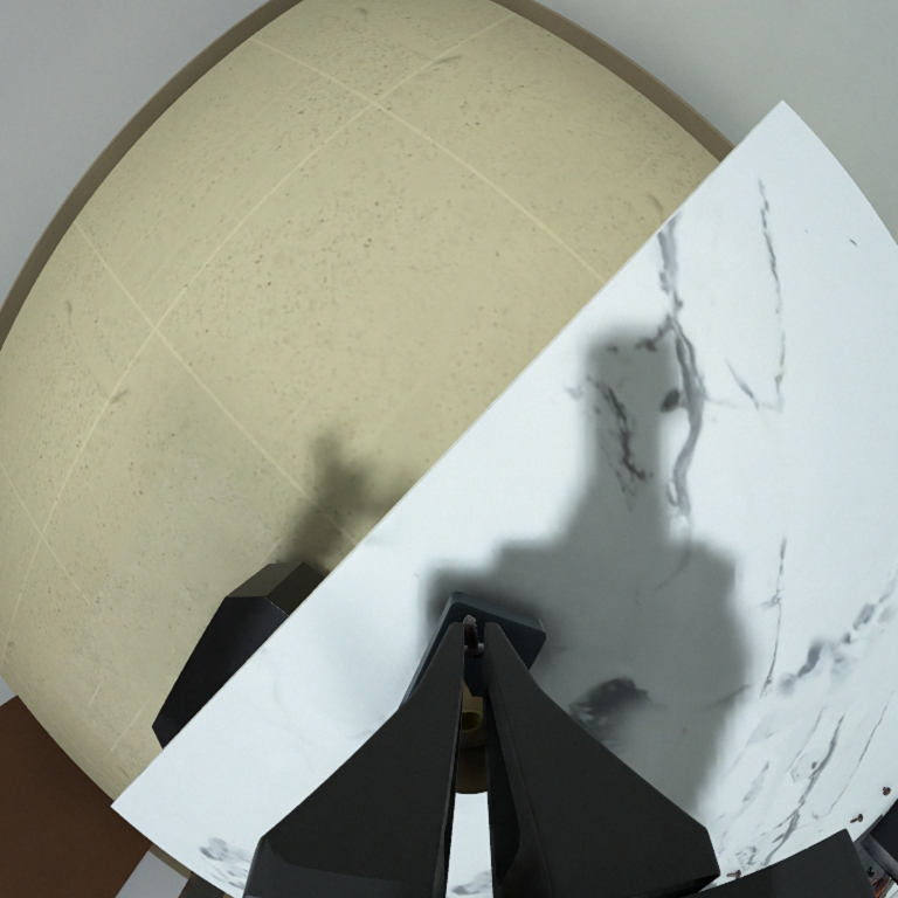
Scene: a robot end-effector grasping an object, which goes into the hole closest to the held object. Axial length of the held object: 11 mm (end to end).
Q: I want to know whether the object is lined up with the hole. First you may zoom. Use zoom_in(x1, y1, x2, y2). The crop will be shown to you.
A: zoom_in(380, 590, 550, 760)
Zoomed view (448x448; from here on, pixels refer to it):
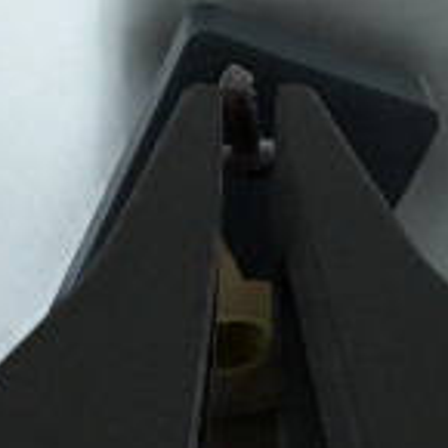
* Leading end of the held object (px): (249, 174)
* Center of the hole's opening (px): (227, 343)
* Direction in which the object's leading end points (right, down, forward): [0.14, 0.99, -0.04]
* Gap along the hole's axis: 17 mm
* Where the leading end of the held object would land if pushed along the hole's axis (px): (268, 313)
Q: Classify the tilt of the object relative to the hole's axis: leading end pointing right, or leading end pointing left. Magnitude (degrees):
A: 1 degree right
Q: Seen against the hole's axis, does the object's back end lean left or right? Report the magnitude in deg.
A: 1 degree left
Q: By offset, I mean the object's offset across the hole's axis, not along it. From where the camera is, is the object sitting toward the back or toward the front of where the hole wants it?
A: back
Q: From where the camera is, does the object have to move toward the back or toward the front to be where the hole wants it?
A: front
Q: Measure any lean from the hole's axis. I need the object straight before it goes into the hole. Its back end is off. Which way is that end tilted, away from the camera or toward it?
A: Away from the camera.
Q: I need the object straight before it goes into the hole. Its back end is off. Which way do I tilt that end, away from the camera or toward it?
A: Toward the camera.
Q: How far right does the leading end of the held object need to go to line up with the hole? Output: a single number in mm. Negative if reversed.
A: -4
